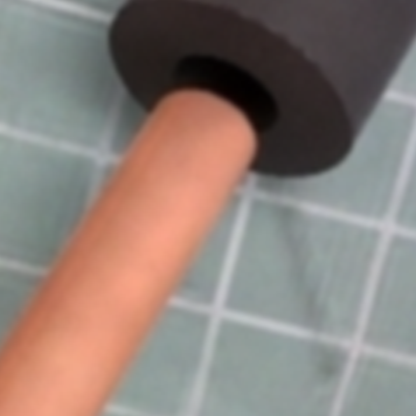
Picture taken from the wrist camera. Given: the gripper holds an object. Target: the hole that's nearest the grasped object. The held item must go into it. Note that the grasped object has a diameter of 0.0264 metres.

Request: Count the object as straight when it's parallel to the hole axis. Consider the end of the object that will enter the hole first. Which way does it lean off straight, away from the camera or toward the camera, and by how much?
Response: Away from the camera, 8°
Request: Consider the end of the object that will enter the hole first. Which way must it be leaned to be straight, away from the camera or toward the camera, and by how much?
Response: Toward the camera, 8°
